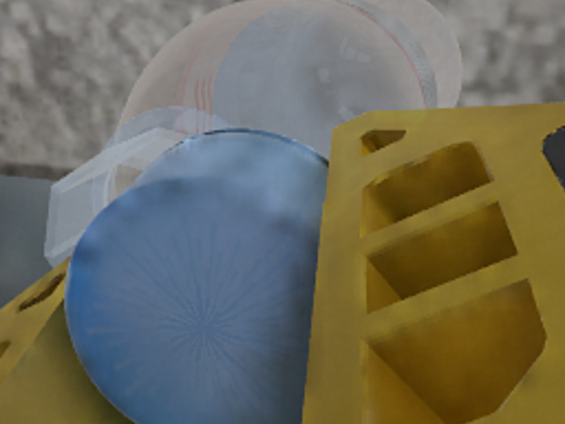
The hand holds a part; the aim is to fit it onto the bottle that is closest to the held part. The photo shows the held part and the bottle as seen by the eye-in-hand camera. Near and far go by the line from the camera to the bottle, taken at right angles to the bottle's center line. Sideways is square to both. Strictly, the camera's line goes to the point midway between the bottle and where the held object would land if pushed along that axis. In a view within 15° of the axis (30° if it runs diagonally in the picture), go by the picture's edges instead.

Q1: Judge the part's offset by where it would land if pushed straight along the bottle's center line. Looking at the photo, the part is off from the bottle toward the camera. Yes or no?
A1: Yes
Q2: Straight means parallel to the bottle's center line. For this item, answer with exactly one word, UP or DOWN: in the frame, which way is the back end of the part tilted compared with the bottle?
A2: DOWN
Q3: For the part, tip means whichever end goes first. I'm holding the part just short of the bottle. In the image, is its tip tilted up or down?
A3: Up
